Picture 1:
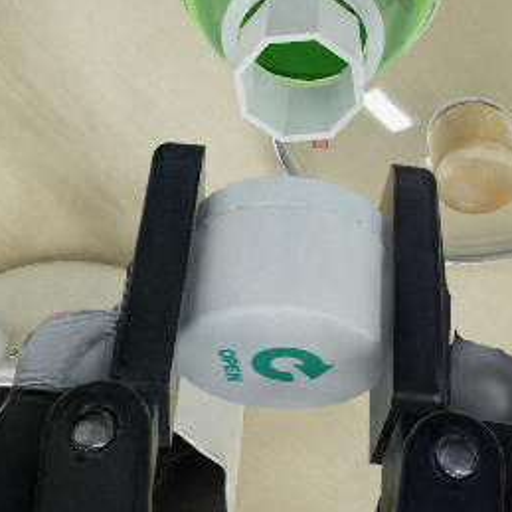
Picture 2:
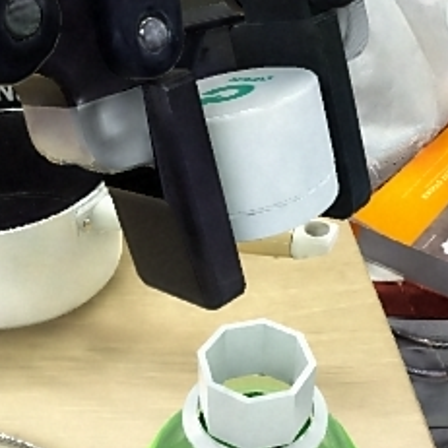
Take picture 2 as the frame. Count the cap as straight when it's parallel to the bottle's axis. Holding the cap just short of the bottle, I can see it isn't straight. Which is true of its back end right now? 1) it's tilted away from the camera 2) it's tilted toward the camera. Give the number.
1
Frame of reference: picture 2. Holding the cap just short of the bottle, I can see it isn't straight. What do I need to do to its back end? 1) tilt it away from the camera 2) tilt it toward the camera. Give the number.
2
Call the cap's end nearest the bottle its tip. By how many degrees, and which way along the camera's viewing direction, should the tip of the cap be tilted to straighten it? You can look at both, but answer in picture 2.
11° away from the camera
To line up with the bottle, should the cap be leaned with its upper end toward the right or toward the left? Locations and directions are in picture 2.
Its upper end should be leaned toward the right.
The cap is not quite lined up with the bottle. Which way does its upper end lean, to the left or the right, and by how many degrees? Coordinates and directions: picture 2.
To the left, 12°
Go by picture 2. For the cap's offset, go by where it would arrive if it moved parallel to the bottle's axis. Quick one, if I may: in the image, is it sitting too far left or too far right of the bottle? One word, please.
left
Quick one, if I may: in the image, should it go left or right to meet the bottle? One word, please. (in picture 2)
right
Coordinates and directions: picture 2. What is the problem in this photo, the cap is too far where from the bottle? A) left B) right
A
